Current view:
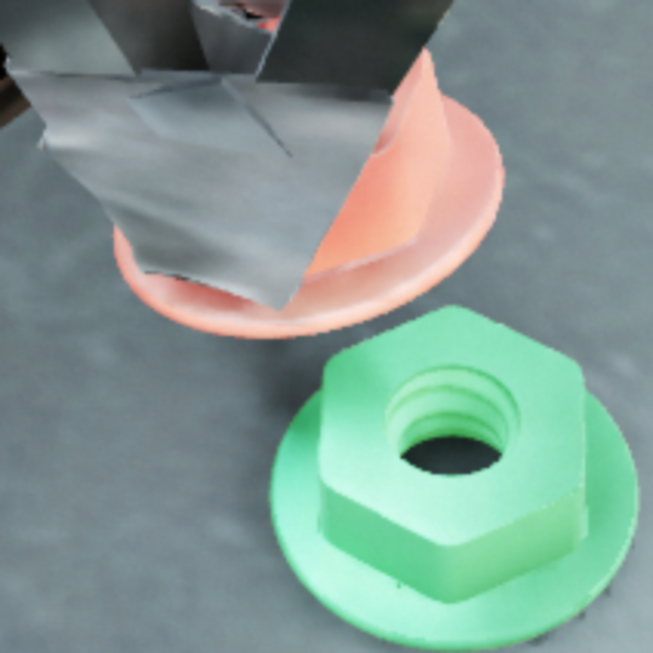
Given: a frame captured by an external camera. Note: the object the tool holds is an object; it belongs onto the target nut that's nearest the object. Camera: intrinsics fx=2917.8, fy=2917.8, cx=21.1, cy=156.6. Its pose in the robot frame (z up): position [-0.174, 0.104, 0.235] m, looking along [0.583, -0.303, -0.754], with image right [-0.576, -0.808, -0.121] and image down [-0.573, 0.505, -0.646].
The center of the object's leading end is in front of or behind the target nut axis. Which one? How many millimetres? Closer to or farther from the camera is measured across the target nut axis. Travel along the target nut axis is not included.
behind, 6.2 mm

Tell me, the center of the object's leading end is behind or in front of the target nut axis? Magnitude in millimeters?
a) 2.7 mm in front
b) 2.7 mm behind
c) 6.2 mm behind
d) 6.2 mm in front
c

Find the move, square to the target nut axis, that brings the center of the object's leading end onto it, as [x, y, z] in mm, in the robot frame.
[-12.1, -5.5, 0.0]

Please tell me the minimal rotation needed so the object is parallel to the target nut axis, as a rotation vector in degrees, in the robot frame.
[-1, -16, 0]

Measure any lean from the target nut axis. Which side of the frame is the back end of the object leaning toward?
Left

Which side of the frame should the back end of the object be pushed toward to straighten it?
Right

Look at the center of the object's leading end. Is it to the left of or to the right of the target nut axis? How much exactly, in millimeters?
left, 11.7 mm

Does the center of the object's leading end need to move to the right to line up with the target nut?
yes

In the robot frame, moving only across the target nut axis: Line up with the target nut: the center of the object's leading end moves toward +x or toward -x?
-x

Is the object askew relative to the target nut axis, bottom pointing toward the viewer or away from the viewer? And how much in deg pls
toward, 13°

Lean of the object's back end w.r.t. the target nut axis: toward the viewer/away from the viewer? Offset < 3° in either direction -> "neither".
away
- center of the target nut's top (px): [450, 418]
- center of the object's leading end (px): [308, 211]
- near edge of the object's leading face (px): [303, 341]
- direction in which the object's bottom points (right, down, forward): [0.26, 0.78, 0.57]
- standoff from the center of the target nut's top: 23.1 mm
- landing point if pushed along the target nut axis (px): [320, 368]
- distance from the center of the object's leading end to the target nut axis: 13.3 mm
